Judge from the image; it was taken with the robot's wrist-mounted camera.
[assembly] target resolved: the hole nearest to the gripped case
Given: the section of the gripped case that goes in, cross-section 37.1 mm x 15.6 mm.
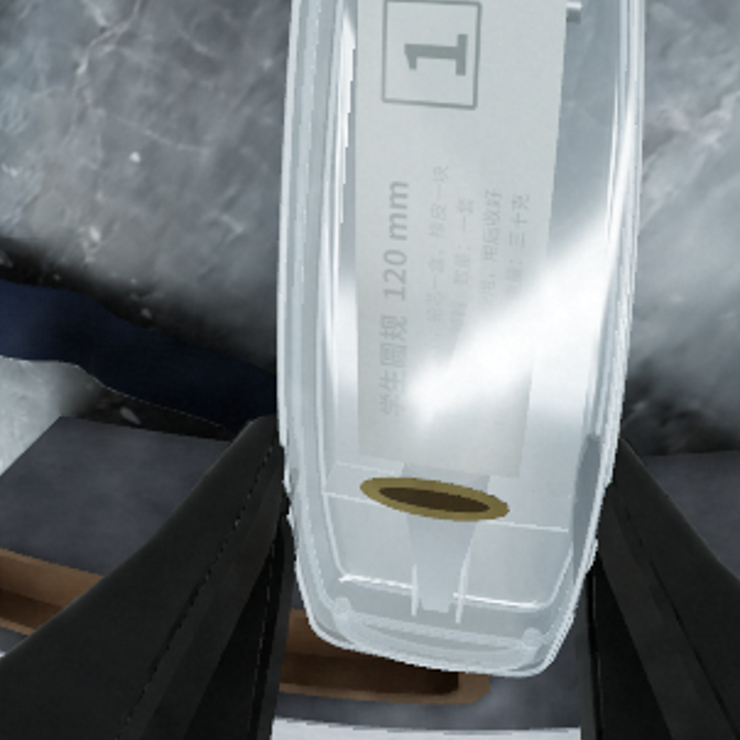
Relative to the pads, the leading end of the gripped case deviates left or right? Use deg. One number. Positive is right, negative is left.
-0.5
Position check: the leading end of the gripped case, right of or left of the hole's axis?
right
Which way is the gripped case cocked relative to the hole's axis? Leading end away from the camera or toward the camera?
away
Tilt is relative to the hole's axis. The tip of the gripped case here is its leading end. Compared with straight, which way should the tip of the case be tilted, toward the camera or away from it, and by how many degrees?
Toward the camera, 9.0°
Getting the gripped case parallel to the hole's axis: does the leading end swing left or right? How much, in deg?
left, 0.3°
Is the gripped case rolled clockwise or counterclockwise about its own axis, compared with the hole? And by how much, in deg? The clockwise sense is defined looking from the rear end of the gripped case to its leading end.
clockwise, 9.9°
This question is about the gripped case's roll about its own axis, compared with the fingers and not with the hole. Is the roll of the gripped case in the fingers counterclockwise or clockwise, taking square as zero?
clockwise
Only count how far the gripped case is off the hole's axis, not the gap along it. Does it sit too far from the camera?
No.
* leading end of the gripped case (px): [432, 661]
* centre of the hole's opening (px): [352, 654]
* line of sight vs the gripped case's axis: 32.4°
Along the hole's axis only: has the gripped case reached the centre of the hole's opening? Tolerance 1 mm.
yes
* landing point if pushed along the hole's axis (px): [432, 662]
